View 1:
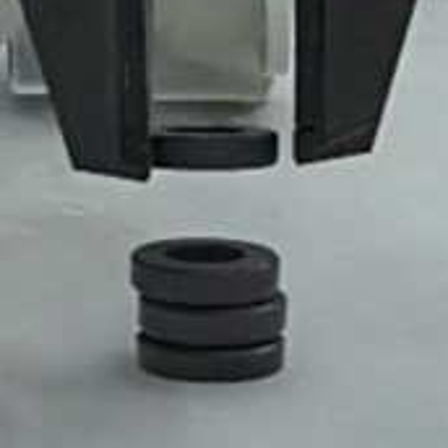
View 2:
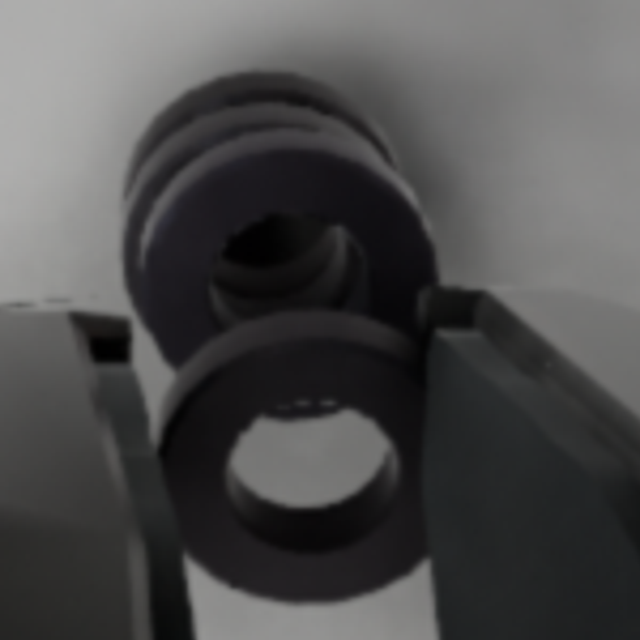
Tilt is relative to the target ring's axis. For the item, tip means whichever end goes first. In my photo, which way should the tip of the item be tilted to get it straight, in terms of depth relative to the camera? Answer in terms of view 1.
Away from the camera

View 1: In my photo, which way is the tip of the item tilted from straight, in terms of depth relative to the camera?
Toward the camera

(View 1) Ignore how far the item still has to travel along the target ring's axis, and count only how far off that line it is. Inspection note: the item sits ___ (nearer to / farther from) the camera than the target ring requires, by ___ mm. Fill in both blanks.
Farther from, 2.5 mm

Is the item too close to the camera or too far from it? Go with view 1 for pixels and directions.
Too far

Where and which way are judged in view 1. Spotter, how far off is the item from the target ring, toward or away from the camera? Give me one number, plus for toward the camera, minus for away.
-2.5 mm
